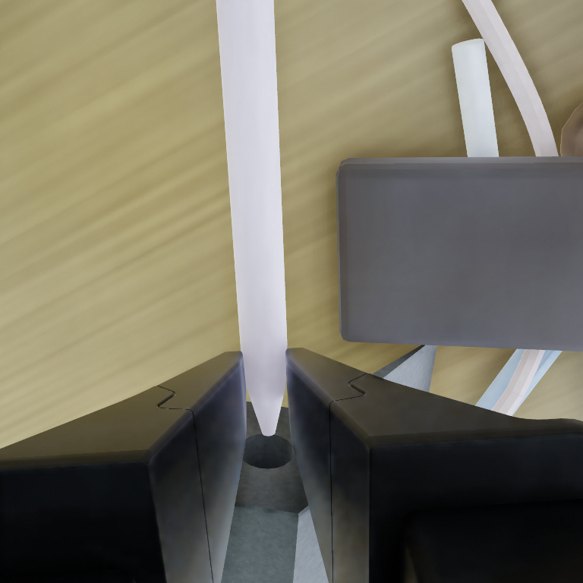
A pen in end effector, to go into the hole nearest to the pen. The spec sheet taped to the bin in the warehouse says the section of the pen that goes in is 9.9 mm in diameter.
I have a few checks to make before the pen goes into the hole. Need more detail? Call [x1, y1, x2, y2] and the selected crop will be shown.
[150, 290, 340, 480]
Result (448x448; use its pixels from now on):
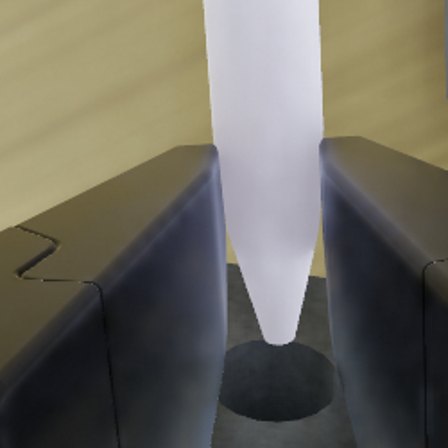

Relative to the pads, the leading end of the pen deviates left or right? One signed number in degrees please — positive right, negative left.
-1

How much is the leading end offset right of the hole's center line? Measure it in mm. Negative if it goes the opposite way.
+0.3

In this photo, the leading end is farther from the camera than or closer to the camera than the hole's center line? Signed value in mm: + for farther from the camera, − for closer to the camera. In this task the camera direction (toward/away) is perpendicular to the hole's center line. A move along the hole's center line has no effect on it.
+3.7

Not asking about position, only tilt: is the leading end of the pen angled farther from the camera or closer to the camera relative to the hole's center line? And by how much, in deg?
Closer, 2 degrees

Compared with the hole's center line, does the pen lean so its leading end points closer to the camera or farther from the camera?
Closer

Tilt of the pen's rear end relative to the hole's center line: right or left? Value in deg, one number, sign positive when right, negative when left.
-5

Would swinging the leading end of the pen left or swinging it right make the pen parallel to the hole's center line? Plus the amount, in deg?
Left, 5 degrees

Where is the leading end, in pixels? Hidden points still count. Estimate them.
(279, 335)

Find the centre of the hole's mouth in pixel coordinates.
(274, 379)

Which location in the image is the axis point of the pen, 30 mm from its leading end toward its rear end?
(264, 52)

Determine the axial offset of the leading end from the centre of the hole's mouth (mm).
2.2 mm

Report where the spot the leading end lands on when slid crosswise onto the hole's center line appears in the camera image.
(275, 359)

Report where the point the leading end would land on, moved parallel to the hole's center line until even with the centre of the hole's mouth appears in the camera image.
(278, 354)
